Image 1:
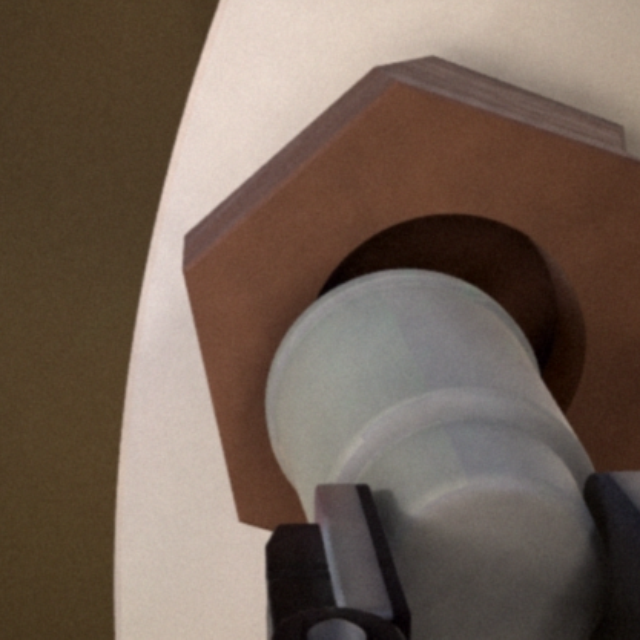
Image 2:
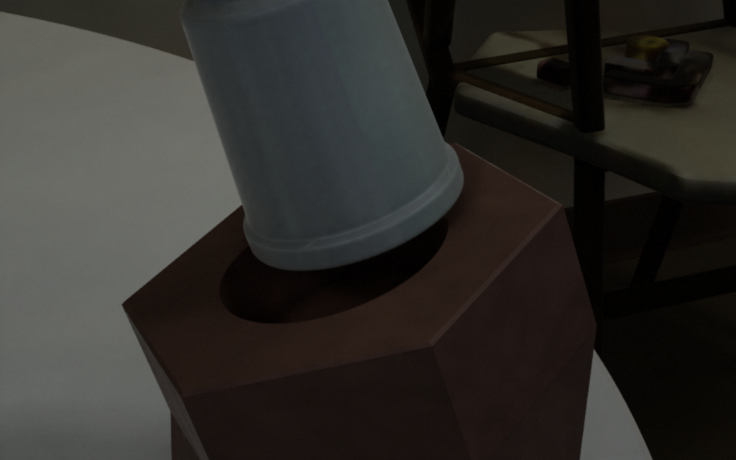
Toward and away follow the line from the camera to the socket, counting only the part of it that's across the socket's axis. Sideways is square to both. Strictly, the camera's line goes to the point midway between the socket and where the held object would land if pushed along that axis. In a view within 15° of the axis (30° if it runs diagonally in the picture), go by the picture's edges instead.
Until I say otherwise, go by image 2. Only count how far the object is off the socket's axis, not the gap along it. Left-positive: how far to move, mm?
7.7 mm
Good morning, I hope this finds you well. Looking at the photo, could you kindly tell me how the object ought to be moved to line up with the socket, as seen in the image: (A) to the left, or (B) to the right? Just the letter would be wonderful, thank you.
A
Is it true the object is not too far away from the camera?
No
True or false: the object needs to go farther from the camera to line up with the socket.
False
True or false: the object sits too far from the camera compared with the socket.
True
